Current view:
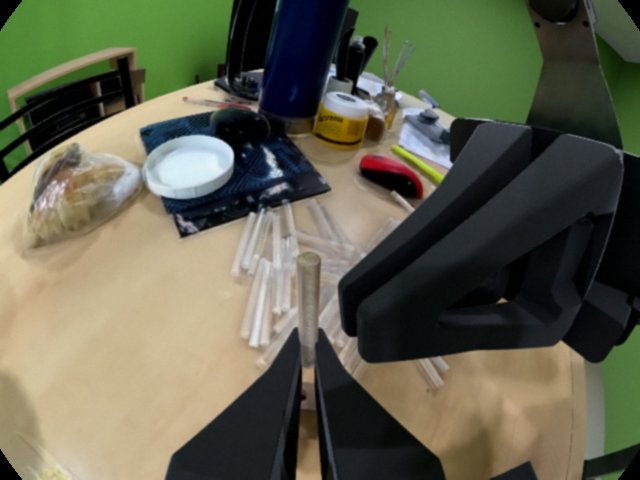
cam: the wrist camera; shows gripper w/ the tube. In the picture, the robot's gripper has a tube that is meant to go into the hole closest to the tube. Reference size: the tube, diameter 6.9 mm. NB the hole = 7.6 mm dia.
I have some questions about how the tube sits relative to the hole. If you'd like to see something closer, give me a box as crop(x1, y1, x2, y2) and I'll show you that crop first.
crop(230, 290, 380, 440)
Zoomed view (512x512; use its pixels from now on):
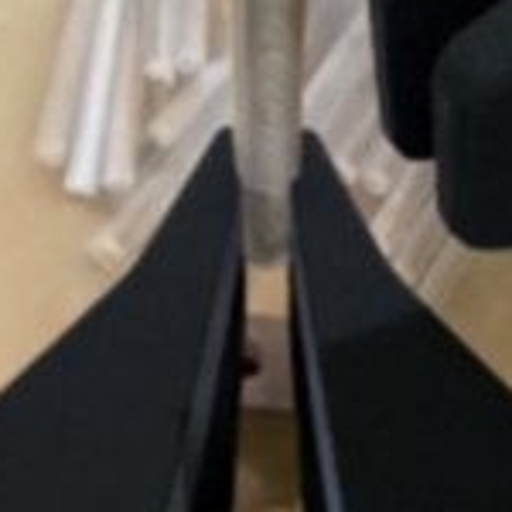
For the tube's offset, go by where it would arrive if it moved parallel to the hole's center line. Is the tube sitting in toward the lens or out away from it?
in
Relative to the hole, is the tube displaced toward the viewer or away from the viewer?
Toward the viewer
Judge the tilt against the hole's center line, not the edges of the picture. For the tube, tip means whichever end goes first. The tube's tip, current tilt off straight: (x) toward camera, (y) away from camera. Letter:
y
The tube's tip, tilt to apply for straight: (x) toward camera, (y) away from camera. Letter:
x
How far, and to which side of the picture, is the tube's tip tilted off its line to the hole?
2.8° to the right
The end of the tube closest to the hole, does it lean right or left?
It leans right.
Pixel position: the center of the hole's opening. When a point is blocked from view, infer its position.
(239, 357)
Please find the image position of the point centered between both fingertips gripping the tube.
(267, 163)
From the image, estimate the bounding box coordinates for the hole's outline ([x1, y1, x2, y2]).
[212, 336, 265, 379]
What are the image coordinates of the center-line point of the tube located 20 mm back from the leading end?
(267, 150)
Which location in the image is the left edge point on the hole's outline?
(212, 355)
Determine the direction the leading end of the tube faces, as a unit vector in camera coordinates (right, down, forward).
[-0.03, 0.84, 0.54]
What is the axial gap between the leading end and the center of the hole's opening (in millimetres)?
28.3
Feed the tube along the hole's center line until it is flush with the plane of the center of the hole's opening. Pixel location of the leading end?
(258, 369)
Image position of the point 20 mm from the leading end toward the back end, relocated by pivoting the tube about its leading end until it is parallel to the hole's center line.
(278, 127)
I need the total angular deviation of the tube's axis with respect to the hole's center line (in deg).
10.1
